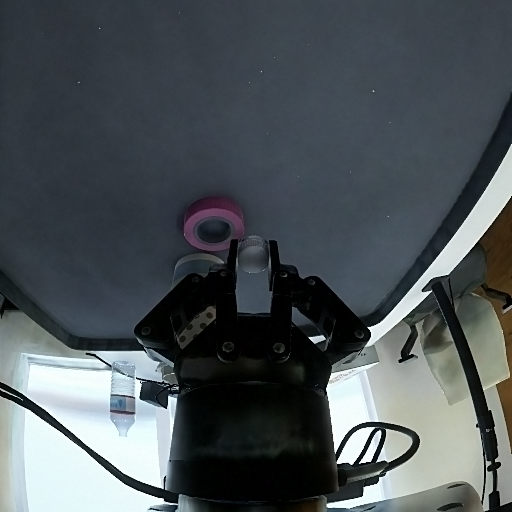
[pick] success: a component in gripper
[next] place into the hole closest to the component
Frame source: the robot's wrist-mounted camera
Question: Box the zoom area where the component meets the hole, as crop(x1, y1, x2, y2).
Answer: crop(160, 130, 340, 310)
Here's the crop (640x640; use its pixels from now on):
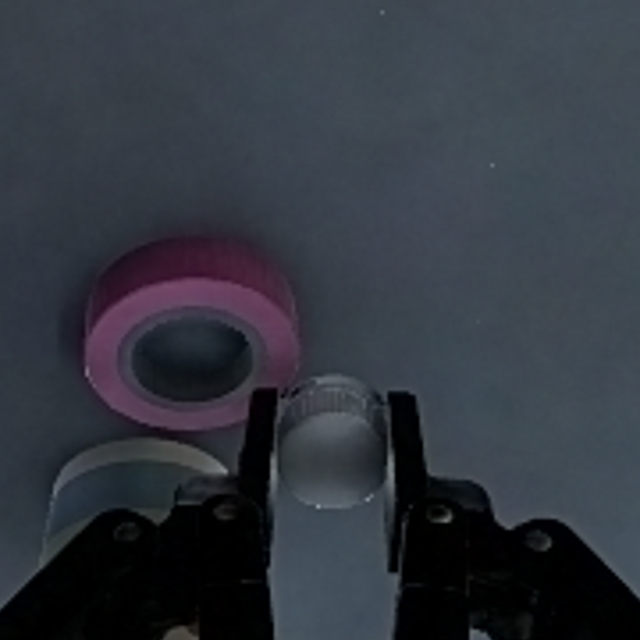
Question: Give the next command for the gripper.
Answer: Swing the component's rear end 6.3 degrees right and 19.6 degrees farther from the camera, pivoting on its leading end. Move the component 32 mm left and 9 mm closer to the camera. Then push it straight in.
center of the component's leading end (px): (332,425)
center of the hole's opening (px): (192,362)
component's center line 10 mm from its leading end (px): (333,448)
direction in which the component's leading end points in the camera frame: [-0.01, -0.54, 0.84]
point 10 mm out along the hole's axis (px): (193,393)
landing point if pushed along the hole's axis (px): (324,374)
